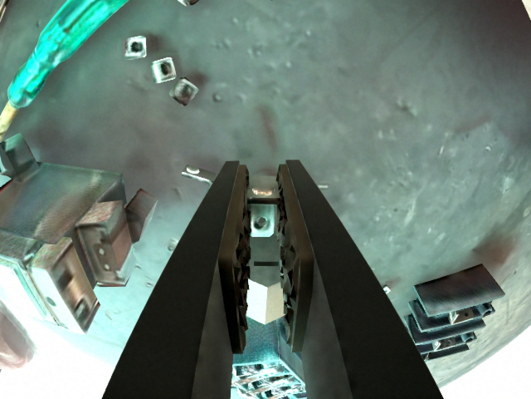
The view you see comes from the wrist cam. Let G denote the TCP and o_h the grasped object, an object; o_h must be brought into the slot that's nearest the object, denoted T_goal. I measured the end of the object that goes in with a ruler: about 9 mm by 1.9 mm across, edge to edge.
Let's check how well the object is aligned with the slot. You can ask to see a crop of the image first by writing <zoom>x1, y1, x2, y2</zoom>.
<zoom>190, 180, 330, 320</zoom>
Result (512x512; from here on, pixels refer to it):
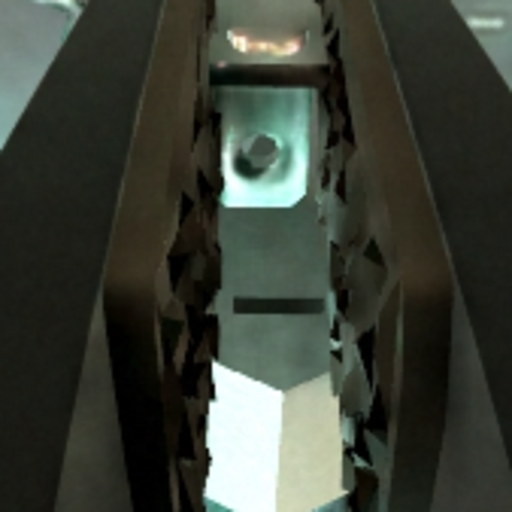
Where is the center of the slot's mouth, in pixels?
(279, 305)
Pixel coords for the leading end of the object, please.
(257, 200)
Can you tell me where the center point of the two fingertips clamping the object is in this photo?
(267, 79)
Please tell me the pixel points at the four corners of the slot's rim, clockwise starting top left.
(233, 297), (324, 298), (325, 314), (233, 313)
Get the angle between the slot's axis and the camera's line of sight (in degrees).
46.9 degrees
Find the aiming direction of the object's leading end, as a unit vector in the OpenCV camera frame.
[-0.04, 0.88, 0.47]
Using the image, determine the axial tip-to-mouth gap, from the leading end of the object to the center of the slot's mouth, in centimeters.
1.4 cm
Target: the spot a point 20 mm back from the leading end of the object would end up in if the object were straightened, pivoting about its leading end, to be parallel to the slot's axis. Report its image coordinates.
(265, 11)
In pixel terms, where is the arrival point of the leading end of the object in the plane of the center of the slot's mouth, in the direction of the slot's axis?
(253, 307)
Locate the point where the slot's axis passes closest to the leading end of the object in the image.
(285, 199)
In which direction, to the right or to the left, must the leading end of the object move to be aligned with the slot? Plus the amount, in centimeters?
right, 0.3 cm
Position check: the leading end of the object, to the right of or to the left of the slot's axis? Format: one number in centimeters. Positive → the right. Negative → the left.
-0.3
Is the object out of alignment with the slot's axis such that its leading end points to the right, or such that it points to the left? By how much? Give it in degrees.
right, 0.3 degrees
